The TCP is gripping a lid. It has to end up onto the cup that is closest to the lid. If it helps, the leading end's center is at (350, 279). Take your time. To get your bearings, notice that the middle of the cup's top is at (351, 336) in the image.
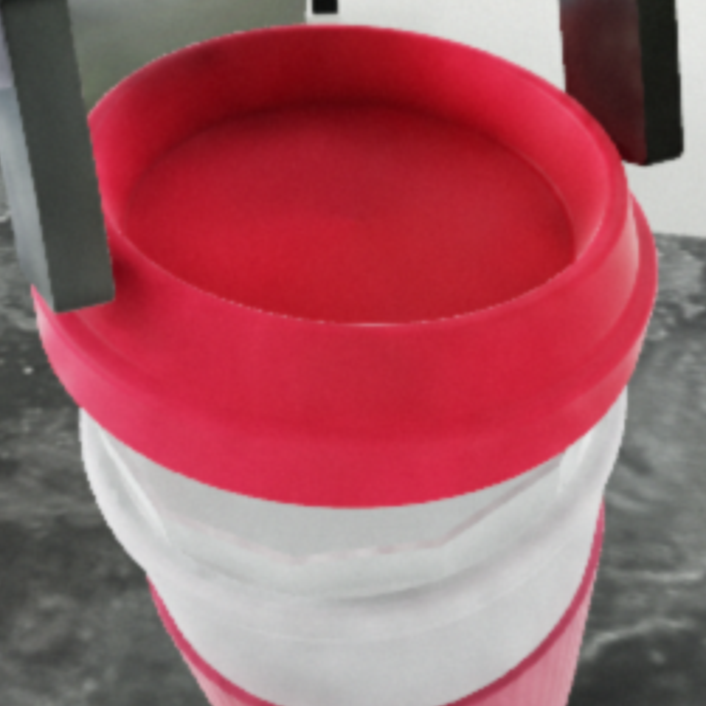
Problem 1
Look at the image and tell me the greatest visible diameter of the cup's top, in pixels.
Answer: 508
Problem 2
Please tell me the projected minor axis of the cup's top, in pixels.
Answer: 392
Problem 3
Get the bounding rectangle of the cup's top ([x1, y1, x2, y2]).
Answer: [96, 163, 603, 564]
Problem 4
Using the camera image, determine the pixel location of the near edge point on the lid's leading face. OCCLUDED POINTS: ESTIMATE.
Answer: (393, 508)
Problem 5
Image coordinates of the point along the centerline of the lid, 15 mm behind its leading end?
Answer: (355, 199)
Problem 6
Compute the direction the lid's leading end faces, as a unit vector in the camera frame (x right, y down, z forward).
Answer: [-0.12, 0.80, 0.59]
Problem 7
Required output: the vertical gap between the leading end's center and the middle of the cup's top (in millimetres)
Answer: 14.5
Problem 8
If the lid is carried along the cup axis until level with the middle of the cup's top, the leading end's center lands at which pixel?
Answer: (359, 339)
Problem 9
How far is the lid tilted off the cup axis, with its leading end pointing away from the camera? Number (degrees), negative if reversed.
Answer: -8
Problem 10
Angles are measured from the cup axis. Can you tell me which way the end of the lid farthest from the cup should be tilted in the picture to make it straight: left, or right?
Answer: Left
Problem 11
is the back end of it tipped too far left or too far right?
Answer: right
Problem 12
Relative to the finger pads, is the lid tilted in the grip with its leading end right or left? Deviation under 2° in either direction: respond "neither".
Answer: neither
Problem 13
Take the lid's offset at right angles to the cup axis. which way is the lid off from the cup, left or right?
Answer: right
